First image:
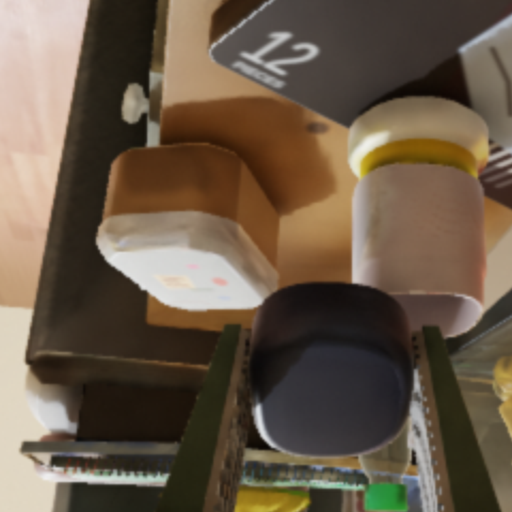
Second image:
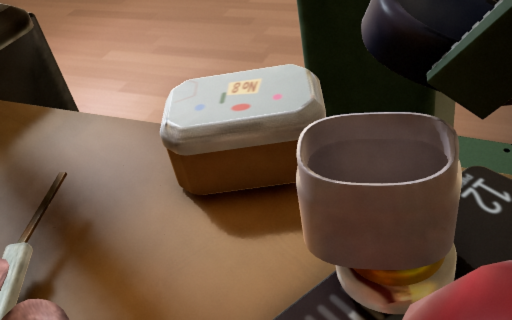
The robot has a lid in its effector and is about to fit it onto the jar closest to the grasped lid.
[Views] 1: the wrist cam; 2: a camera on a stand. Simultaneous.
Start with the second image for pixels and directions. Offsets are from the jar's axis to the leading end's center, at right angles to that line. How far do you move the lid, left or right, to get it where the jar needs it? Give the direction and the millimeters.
22.3 mm left
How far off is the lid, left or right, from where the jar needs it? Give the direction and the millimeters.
22.3 mm right
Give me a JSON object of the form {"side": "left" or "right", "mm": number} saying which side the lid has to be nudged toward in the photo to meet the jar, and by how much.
{"side": "left", "mm": 22.3}
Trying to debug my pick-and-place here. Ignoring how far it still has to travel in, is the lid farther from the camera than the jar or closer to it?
Farther
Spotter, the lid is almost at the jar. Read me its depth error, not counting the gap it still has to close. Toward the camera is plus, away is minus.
-28.2 mm
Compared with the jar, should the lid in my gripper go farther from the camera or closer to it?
It should go closer to the camera.
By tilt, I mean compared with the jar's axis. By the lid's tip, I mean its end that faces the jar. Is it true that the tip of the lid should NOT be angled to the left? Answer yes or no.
yes
